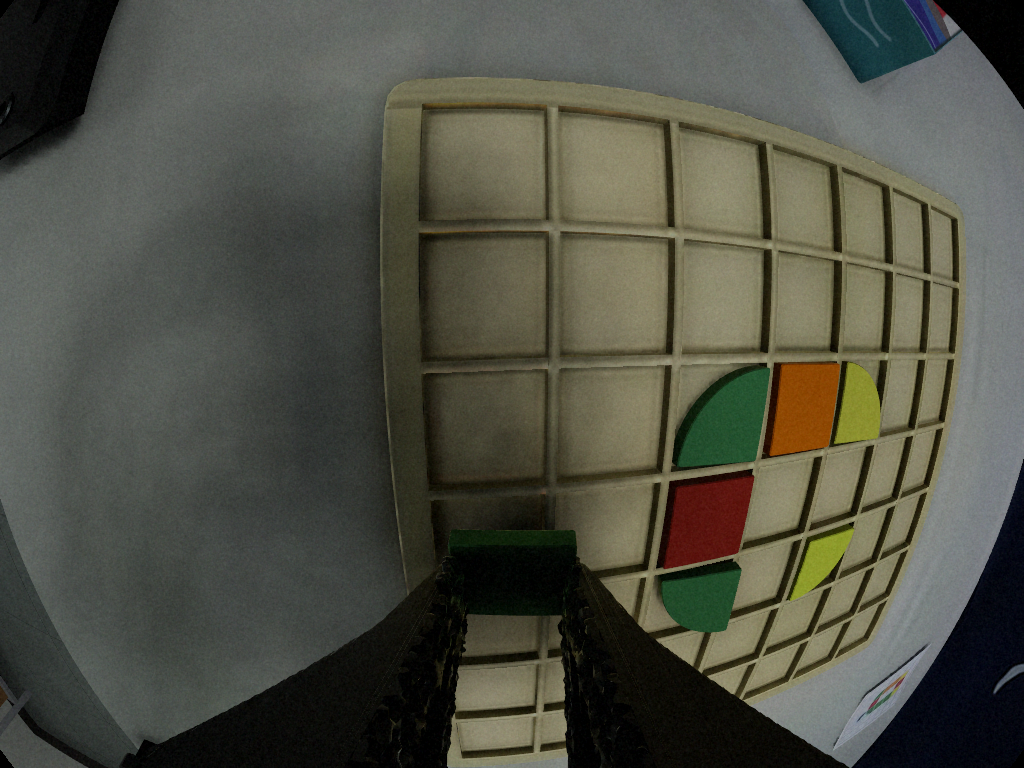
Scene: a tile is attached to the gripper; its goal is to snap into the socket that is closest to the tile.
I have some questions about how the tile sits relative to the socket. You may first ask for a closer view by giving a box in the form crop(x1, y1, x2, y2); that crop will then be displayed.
crop(410, 380, 690, 660)
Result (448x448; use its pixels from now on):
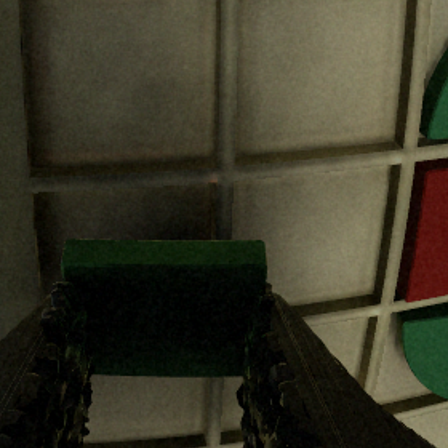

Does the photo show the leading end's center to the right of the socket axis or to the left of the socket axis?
Right

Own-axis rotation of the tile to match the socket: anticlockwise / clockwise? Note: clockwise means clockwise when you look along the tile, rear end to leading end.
Clockwise

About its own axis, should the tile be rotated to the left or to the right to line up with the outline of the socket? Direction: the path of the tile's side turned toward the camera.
Right
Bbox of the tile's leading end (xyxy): [64, 237, 265, 352]
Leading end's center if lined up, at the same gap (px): [132, 305]
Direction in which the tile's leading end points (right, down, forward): [0.04, -0.45, 0.89]

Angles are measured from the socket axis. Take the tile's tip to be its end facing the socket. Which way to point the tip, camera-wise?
Away from the camera.

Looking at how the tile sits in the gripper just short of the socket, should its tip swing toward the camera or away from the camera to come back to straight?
Its tip should swing 14.2° away from the camera.
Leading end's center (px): [166, 301]
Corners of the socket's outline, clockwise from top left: [28, 191], [217, 181], [213, 329], [44, 340]

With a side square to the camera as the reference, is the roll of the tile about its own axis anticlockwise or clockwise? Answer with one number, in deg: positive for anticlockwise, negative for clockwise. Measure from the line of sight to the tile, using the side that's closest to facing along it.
3.0
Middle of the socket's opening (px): [126, 267]
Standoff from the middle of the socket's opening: 0.010 m

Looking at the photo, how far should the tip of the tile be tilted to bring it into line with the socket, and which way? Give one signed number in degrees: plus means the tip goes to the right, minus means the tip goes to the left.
-10.6°

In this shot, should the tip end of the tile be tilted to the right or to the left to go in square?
It should be tilted to the left.
